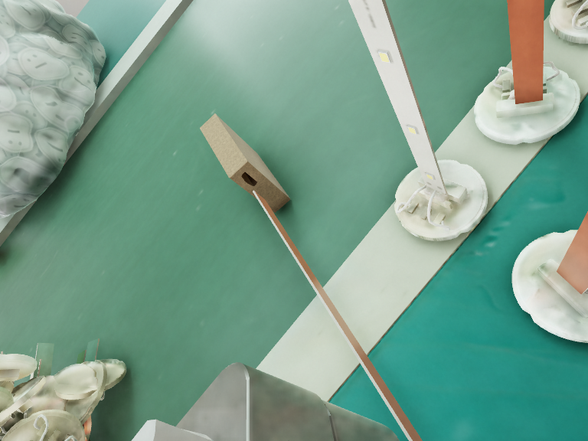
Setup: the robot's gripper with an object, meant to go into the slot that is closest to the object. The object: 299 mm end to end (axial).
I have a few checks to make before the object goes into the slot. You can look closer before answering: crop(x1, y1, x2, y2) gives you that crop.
crop(210, 150, 330, 270)
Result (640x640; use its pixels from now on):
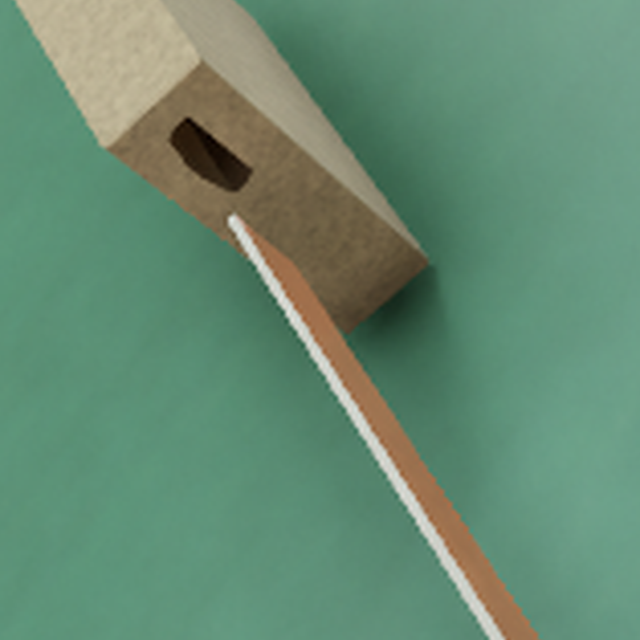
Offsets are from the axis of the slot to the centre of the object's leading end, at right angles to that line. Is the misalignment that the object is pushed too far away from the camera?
No
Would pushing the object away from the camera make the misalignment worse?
No
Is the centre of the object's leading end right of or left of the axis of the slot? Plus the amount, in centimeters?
Left, 0.01 cm
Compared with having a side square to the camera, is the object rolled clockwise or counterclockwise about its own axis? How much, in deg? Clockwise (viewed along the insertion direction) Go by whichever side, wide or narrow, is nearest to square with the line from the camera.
Counterclockwise, 15°
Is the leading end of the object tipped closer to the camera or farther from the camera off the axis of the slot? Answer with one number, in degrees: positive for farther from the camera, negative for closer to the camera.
5
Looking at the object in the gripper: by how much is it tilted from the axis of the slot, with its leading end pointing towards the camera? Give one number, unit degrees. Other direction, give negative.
-5
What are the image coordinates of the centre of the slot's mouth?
[208, 158]
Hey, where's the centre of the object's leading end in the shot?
[261, 241]
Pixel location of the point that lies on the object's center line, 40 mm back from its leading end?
[424, 515]
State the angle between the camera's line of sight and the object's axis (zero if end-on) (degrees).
42°
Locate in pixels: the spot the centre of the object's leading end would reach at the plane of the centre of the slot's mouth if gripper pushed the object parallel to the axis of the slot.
[195, 140]
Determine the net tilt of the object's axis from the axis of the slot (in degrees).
5°
